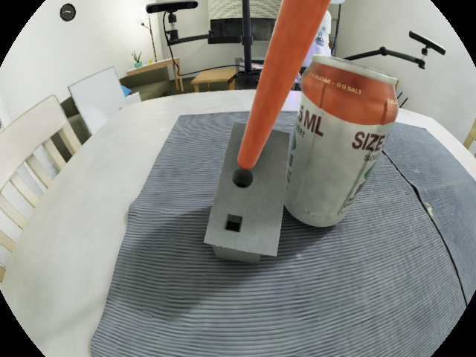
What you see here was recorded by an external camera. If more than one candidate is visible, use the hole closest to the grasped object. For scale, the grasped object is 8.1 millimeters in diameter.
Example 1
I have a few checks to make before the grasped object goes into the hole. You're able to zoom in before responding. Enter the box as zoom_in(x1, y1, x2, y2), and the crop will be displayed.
zoom_in(180, 100, 280, 200)
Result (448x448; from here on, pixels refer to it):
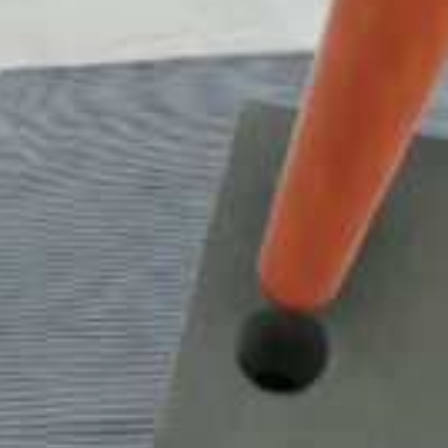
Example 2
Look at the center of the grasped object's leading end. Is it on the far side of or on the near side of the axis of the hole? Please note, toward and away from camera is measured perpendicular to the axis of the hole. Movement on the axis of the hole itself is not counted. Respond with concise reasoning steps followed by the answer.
Leading end at [296, 277], hole at [282, 348]
Gap along the axis ≈ 7.9 mm
Pushed straight in, it lands at [290, 311]
Its miss has a component of 38.3 px to the far side
Scale that way ≈ 8.62 px/mm
Offset = 38.3 / 8.62 = 4.4 mm
Answer: far side
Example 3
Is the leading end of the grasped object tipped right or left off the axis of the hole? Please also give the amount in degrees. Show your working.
Leading end at [296, 277]
20 mm back along its center line: [341, 159]
If it were straight, that would be at [319, 157]
The difference has a component of 21.7 px right
At about 13.15 px/mm, that's 21.7 / 13.15 = 1.7 mm
Its tail end leans asin(1.7 / 20) = 5° that way, so its leading end points left
Answer: 5° left
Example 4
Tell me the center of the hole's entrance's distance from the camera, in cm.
8.5 cm
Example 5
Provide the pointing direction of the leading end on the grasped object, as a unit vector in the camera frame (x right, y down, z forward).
[-0.13, 0.37, 0.92]
